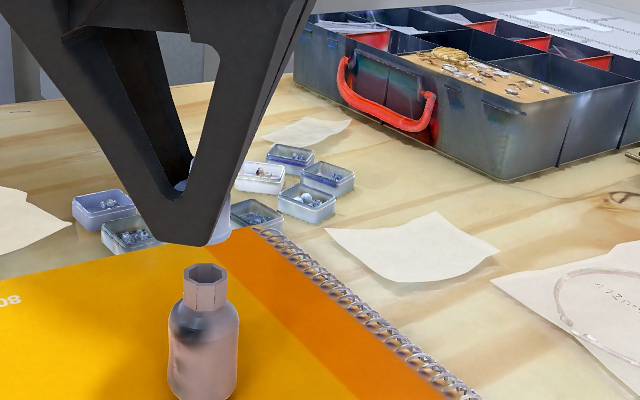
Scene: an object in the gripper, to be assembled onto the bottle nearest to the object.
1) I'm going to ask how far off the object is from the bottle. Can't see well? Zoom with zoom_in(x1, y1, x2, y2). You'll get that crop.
zoom_in(150, 180, 260, 290)
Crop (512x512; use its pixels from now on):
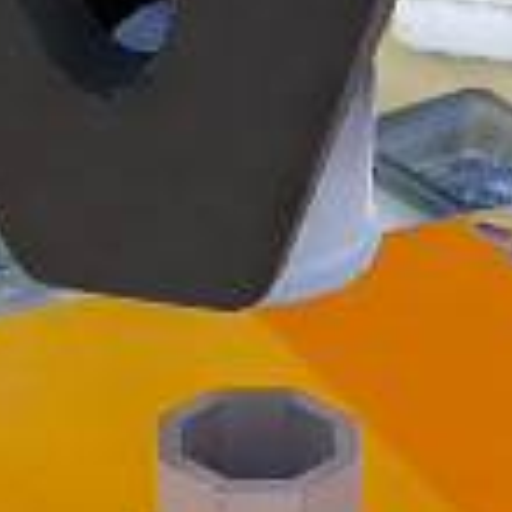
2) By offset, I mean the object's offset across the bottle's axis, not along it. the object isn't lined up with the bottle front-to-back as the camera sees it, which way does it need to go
forward, toward the camera
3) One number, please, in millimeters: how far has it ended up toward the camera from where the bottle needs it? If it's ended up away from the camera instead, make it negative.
-2.4 mm
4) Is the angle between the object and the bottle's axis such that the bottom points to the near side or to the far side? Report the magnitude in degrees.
0 degrees
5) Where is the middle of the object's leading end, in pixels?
x=233, y=241
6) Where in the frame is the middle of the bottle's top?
x=259, y=438
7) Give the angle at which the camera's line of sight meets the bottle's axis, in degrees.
59
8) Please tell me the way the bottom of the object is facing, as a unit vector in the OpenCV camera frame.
[-0.10, 0.90, 0.43]
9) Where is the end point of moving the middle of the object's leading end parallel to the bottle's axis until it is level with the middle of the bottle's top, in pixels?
x=225, y=416
